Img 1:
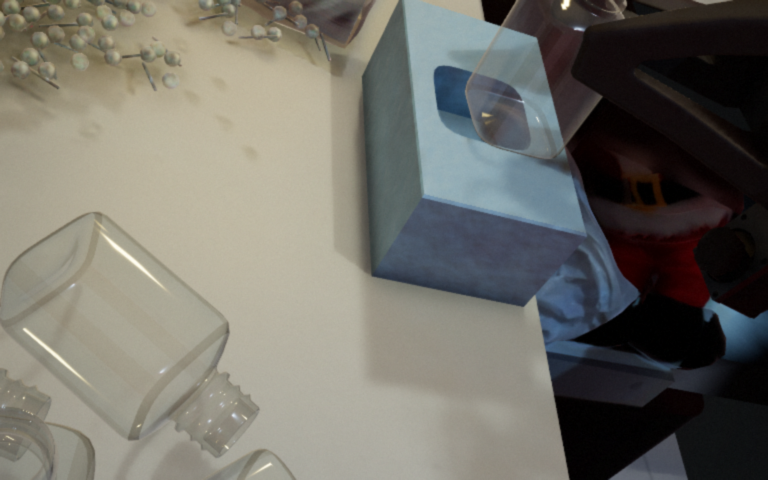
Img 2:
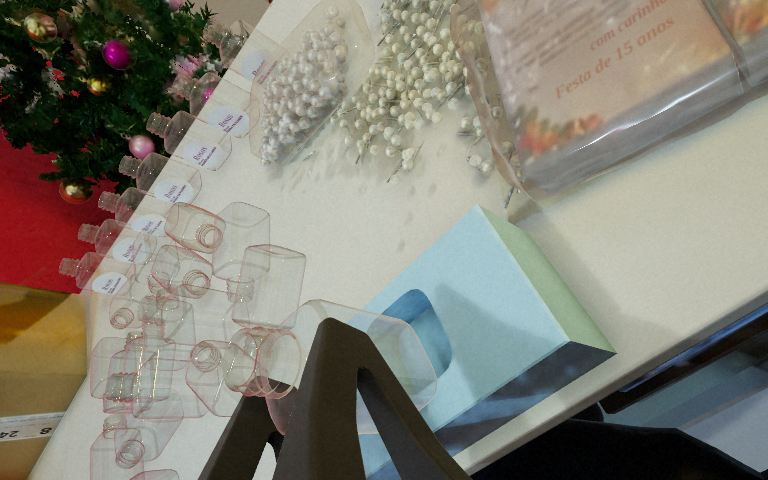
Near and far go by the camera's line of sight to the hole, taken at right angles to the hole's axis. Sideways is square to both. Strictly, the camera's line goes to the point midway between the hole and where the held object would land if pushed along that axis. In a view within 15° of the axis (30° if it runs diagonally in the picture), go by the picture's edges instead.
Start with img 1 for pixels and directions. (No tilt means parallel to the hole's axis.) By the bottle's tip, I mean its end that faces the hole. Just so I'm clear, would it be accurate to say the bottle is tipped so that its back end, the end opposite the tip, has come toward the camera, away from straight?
No
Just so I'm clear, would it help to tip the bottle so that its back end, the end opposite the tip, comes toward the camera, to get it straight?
Yes
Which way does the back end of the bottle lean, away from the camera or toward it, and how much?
Away from the camera, 3.8 degrees.
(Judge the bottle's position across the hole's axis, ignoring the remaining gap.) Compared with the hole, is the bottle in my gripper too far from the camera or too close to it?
It's too close to the camera.
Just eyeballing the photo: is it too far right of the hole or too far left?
It's too far right.
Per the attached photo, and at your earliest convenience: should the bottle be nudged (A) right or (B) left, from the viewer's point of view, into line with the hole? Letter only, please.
B
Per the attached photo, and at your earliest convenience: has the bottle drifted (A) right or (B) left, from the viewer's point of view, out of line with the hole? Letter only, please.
A
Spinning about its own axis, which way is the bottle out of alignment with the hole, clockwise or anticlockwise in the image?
It's out anticlockwise.
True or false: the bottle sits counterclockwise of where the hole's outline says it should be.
True.
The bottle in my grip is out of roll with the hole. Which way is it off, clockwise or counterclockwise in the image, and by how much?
Counterclockwise, by 2.3°.
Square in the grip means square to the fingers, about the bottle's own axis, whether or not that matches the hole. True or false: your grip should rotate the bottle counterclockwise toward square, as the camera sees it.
False
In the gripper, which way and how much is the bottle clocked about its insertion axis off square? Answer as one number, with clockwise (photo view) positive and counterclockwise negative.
-3.5°
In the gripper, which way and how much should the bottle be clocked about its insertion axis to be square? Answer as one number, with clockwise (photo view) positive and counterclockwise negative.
3.5°
